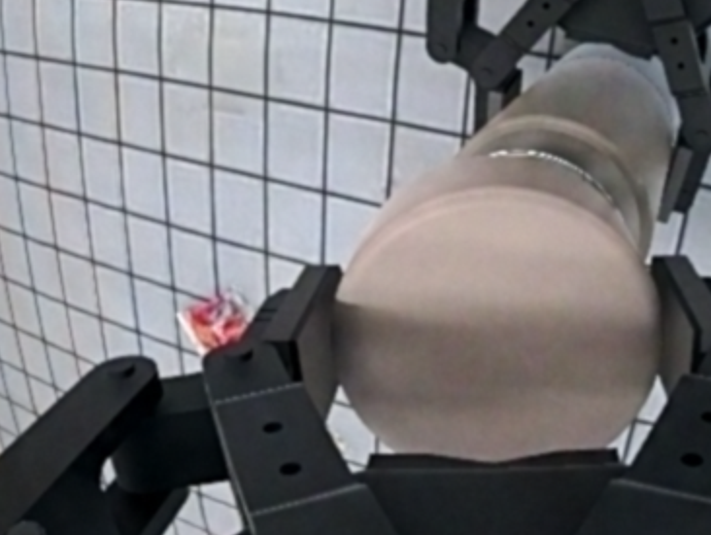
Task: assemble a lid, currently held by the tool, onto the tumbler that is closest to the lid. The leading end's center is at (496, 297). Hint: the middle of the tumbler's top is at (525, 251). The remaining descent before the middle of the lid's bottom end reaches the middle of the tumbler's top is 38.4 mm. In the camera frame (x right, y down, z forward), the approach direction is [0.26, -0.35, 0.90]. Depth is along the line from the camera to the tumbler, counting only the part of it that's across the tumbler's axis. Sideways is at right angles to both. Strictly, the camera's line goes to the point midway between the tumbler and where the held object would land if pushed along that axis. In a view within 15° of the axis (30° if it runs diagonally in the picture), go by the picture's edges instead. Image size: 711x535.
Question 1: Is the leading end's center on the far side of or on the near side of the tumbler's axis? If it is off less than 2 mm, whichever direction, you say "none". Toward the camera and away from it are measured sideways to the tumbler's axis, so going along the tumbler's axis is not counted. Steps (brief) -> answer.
Leading end at (496, 297), tumbler at (525, 251)
Gap along the axis ≈ 38.4 mm
Pushed straight on, it lands at (537, 230)
Its miss has a component of 24.4 px to the near side
Scale that way ≈ 3.39 px/mm
Offset = 24.4 / 3.39 = 7.2 mm
=> near side

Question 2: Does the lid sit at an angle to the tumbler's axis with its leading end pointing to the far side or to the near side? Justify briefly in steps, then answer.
Leading end at (496, 297)
20 mm back along its center line: (497, 340)
If it were straight, that would be at (468, 344)
The difference has a component of 15.9 px to the near side
At about 4.2 px/mm, that's 15.9 / 4.2 = 3.8 mm
Its back end leans asin(3.8 / 20) = 11° that way, so its leading end points to the far side
=> far side

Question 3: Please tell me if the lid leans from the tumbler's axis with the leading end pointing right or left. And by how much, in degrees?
12 deg left
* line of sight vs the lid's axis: 24 deg
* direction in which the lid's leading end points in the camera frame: [-0.02, -0.30, 0.95]
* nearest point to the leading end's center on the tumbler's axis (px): (483, 321)
